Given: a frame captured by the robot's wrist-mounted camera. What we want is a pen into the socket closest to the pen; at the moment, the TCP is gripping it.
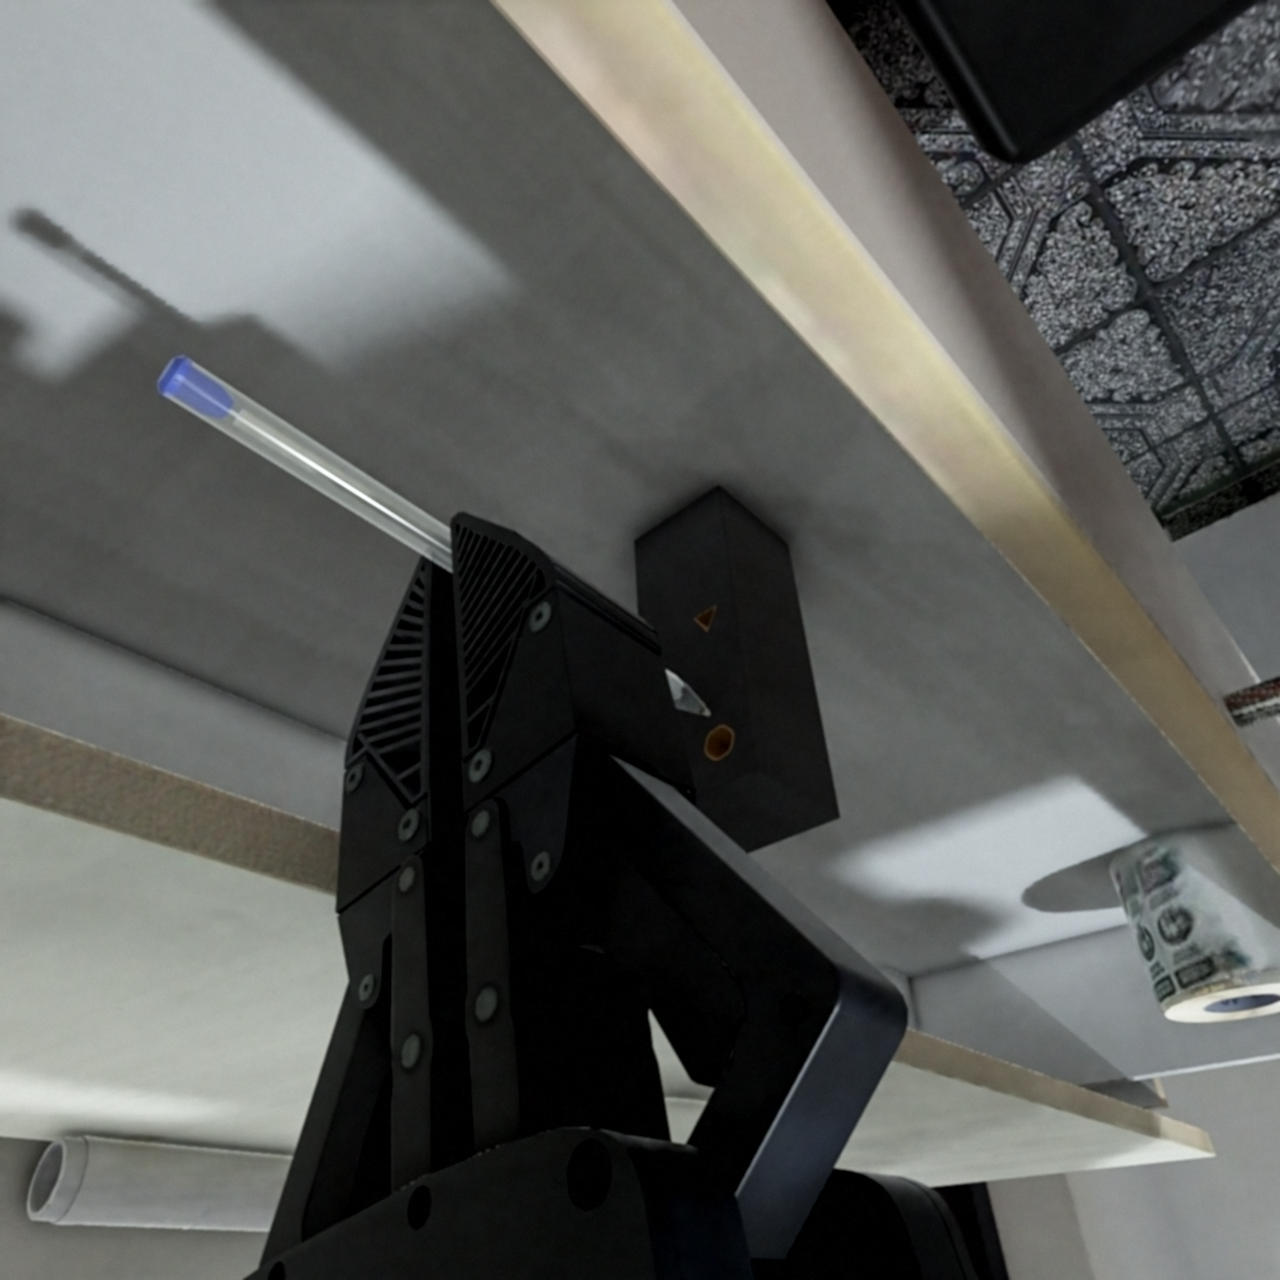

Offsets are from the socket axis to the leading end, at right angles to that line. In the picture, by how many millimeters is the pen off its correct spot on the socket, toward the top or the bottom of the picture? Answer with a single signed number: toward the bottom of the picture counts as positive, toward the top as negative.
-5.1 mm
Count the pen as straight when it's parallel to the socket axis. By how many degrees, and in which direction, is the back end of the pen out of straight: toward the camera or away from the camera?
2°, away from the camera
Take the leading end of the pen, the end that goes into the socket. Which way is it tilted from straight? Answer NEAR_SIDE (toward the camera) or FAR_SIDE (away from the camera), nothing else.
NEAR_SIDE
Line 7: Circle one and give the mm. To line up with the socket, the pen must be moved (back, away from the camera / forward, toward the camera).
Back, away from the camera, 5.8 mm
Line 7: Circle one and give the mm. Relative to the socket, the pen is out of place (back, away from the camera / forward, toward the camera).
Forward, toward the camera, 5.8 mm
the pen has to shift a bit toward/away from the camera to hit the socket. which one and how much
away, 5.8 mm
